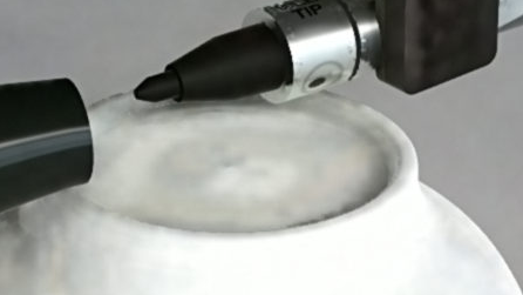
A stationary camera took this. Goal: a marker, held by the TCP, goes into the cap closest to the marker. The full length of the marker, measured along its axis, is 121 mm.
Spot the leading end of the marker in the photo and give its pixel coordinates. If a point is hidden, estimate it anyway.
[134, 94]
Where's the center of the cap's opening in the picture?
[74, 131]
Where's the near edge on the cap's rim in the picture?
[88, 129]
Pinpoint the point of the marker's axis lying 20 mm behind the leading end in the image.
[246, 62]
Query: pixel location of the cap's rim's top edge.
[65, 84]
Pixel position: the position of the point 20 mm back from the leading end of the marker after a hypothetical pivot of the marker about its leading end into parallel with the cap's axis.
[252, 75]
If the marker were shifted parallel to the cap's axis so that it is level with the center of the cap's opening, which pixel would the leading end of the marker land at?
[66, 106]
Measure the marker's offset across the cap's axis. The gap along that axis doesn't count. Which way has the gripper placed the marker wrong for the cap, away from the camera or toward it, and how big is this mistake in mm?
Away from the camera, 2 mm.
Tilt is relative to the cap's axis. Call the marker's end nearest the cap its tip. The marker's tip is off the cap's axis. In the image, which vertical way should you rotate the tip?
Up
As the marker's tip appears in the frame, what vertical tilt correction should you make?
Tip tilted up
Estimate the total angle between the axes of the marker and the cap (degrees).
7
